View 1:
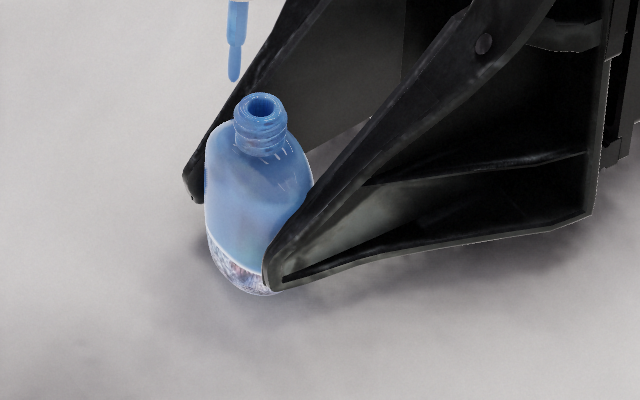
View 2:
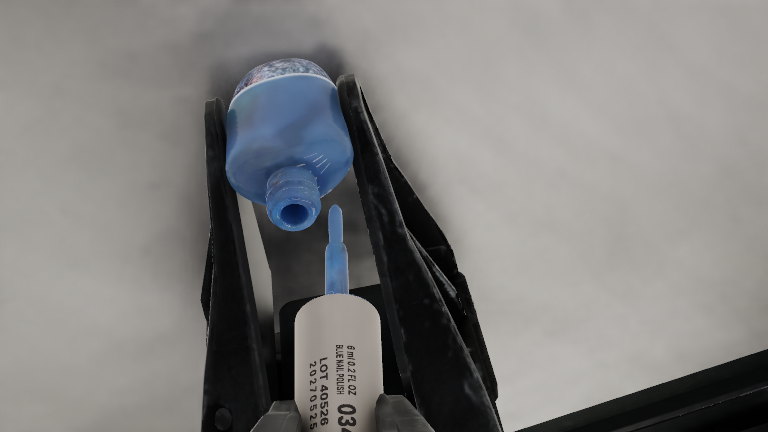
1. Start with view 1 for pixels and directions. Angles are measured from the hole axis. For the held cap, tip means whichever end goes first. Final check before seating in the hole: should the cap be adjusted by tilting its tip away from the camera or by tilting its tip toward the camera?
It should be adjusted by tilting its tip 5° toward the camera.
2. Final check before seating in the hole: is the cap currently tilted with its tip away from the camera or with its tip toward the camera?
It is tilted with its tip 5° away from the camera.
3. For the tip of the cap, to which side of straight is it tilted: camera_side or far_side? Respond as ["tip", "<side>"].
["tip", "far_side"]
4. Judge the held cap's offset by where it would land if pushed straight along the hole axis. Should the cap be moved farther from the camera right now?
No
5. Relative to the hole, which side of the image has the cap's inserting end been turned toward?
Left
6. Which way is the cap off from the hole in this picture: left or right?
left
